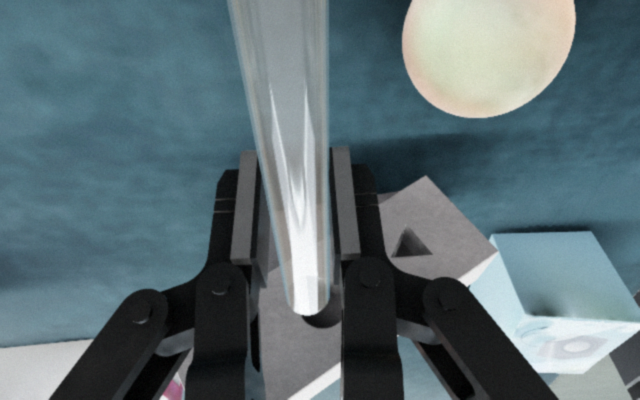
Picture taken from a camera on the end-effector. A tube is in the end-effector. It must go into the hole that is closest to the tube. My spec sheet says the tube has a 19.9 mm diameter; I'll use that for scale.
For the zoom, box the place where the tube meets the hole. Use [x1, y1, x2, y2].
[230, 220, 400, 390]
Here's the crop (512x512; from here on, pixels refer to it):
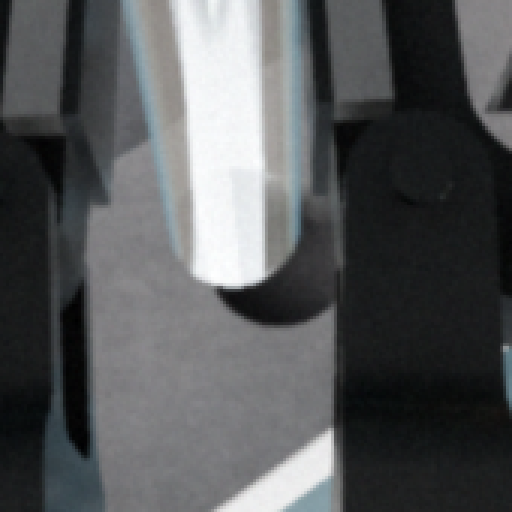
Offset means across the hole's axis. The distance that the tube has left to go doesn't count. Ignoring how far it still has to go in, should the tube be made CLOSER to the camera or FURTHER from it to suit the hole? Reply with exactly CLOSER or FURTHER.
CLOSER
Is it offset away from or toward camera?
Away
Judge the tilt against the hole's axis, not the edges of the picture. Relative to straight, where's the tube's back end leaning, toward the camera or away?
It's leaning away from the camera.
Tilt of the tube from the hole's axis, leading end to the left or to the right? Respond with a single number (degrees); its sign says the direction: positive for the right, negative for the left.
-4
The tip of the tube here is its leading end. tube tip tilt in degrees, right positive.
-4
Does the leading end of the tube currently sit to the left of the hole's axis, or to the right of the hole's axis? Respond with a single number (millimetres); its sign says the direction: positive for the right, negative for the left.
-6
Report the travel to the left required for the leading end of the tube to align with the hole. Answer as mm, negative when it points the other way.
-6
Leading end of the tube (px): (234, 224)
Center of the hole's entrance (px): (279, 248)
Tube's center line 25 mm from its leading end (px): (226, 144)
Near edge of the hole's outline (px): (299, 324)
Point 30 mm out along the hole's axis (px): (267, 185)
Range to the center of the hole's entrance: 19.9 cm
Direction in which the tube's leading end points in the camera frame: [0.02, 0.61, 0.79]
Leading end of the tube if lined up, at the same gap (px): (276, 233)
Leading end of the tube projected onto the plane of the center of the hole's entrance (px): (239, 239)
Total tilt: 8°
